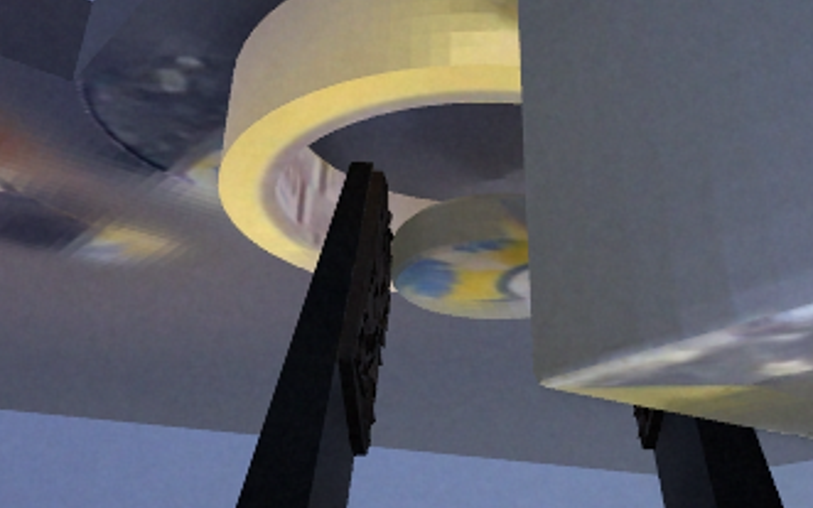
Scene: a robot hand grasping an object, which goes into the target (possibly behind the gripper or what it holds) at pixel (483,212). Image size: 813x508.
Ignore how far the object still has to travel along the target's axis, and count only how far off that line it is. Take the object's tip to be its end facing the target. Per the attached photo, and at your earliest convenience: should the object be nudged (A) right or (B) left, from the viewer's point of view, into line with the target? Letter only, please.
B
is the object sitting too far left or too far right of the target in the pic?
too far right
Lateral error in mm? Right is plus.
4 mm
